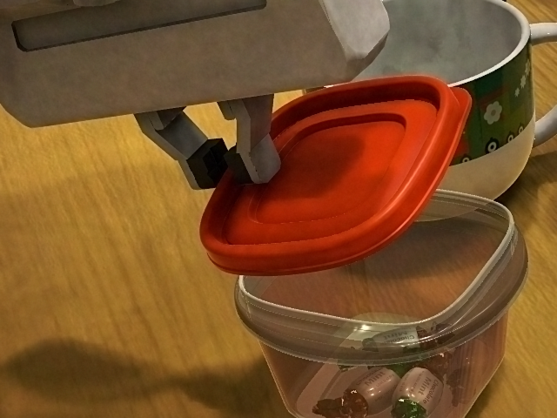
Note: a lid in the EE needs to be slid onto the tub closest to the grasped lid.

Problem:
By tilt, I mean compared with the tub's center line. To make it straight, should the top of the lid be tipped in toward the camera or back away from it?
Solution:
It should be tipped 4 degrees back away from the camera.

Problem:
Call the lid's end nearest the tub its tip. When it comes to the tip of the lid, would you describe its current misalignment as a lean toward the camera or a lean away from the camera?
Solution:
Away

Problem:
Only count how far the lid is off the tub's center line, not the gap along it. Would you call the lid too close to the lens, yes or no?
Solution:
No

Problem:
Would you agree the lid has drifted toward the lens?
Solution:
No

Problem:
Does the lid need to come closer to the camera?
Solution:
Yes.

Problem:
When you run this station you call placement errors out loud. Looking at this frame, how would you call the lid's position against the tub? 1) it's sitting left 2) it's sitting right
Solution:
1

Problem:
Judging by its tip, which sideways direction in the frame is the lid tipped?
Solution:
Right

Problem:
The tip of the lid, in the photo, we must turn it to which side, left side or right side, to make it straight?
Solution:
left

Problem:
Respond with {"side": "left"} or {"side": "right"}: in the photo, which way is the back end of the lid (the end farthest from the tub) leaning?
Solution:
{"side": "left"}
